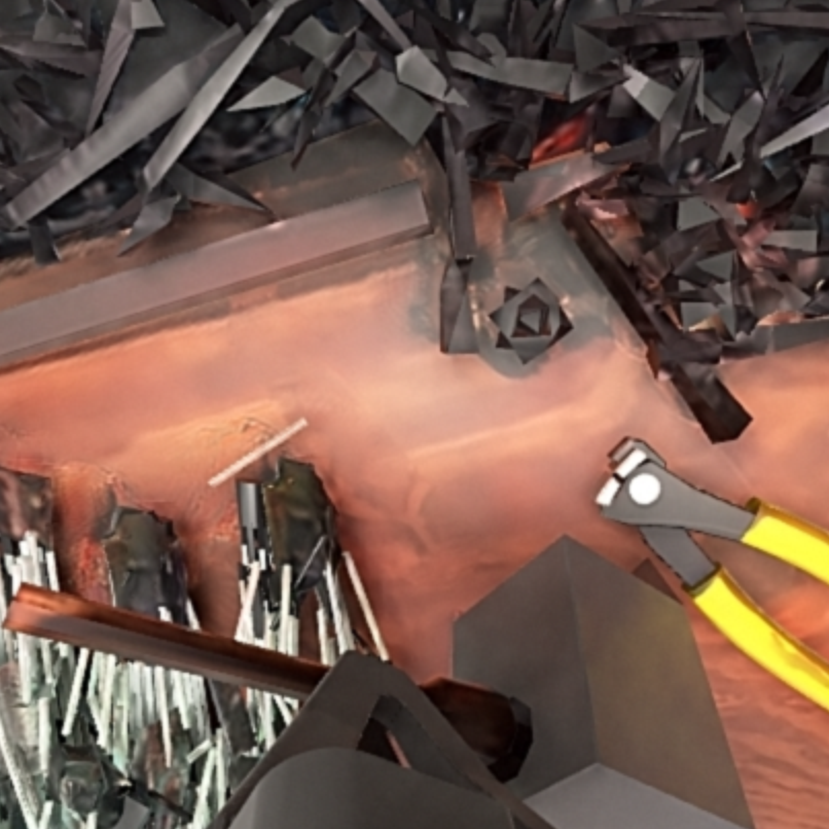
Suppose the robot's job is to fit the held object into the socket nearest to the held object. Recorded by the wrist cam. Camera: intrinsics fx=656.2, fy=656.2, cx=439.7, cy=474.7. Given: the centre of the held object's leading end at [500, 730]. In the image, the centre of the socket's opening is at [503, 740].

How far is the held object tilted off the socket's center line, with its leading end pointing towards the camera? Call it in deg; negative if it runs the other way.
-3
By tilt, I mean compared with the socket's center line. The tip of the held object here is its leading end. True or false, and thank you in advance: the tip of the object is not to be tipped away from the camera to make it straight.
True
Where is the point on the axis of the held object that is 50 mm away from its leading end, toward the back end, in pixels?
[304, 679]
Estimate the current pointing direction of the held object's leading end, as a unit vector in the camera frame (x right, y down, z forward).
[0.81, 0.37, 0.45]
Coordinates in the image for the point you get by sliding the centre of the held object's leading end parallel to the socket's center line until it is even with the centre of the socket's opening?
[505, 732]
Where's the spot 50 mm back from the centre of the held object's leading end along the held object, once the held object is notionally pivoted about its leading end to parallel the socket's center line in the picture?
[312, 648]
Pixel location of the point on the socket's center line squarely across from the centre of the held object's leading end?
[498, 738]
